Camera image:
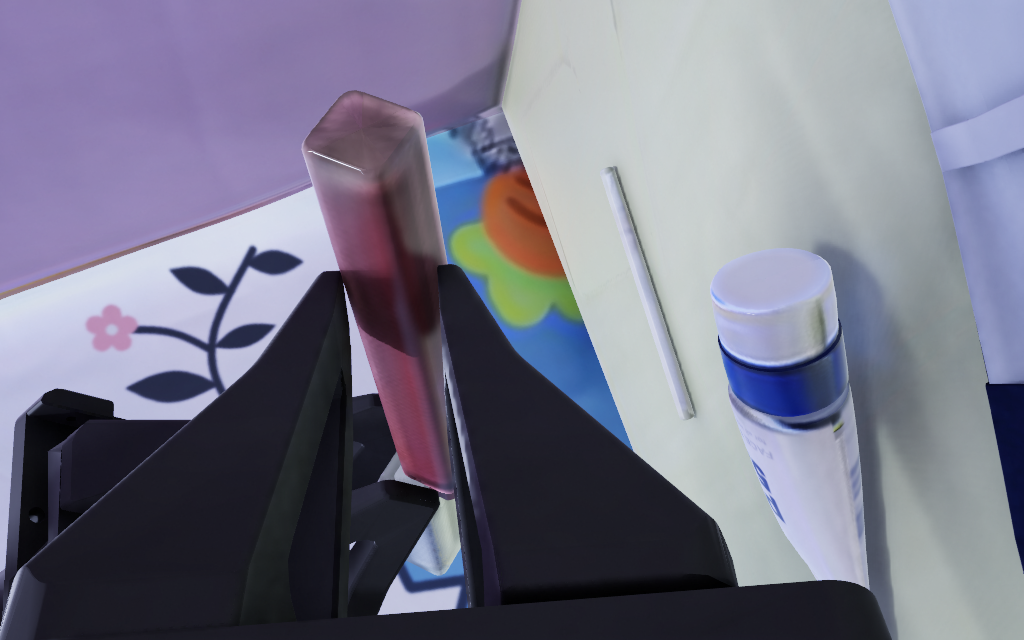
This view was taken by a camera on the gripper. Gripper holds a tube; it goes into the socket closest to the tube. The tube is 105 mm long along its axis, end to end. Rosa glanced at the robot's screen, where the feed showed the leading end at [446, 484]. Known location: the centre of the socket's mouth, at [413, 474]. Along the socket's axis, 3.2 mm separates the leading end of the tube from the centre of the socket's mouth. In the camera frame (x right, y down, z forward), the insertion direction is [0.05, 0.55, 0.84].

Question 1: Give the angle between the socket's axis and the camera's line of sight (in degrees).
26 deg
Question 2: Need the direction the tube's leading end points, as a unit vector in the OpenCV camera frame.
[0.05, 0.53, 0.84]
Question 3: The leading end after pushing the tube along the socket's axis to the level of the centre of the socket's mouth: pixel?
[448, 490]
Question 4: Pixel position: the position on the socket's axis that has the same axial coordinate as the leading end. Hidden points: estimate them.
[411, 467]
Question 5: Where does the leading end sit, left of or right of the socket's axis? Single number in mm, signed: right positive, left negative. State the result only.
+6.1
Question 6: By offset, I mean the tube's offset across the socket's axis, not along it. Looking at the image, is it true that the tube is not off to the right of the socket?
No
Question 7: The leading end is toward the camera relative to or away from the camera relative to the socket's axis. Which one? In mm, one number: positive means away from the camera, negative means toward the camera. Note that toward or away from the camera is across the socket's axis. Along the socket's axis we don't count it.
-5.8
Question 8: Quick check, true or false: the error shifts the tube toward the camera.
True
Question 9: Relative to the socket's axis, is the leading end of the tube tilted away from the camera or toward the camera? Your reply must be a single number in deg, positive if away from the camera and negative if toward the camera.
+1
